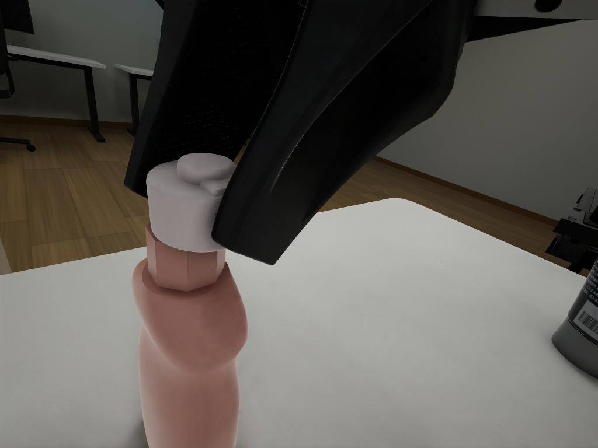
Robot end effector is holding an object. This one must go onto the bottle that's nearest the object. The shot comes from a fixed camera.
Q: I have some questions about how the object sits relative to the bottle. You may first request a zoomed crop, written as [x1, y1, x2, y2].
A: [130, 130, 310, 310]
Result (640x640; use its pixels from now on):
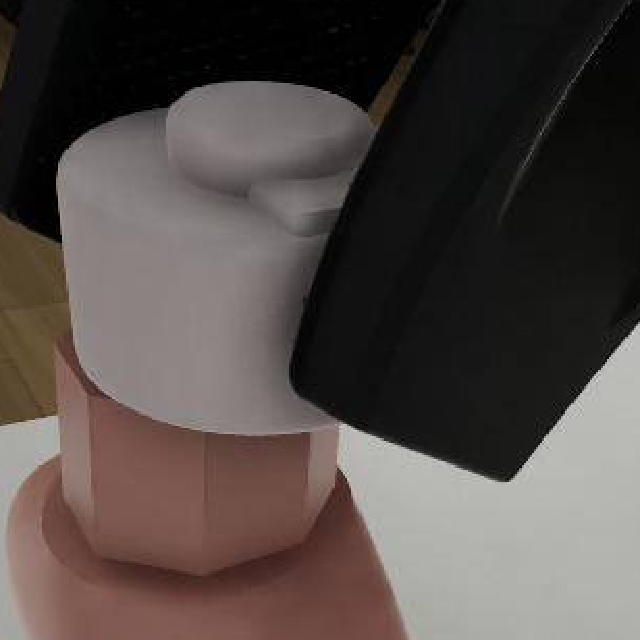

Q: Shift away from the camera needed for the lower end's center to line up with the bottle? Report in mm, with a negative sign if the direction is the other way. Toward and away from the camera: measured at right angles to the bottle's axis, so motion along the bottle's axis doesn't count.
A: 1.5

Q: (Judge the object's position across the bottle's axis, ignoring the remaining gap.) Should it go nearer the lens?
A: No

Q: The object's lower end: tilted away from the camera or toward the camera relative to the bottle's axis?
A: Away

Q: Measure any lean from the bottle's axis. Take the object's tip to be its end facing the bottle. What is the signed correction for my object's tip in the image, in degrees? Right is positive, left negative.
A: -2°

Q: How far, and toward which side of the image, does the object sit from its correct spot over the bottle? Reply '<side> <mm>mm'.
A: right 4.4mm

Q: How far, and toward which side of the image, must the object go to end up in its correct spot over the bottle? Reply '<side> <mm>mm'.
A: left 4.4mm

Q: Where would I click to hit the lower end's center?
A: (266, 342)

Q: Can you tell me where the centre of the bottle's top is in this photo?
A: (204, 343)

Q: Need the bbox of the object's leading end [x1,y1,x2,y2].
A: [76, 266, 437, 443]

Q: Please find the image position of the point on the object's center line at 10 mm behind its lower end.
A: (267, 220)

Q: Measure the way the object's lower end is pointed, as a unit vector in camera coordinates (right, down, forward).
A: [-0.16, 0.86, 0.48]

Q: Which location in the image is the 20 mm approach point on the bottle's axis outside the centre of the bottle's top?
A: (208, 78)

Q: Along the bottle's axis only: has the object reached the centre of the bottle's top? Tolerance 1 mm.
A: Yes

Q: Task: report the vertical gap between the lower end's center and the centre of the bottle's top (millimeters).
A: 1.0

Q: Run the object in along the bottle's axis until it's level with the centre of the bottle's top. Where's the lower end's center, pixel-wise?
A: (266, 354)

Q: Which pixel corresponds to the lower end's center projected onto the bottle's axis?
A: (204, 331)
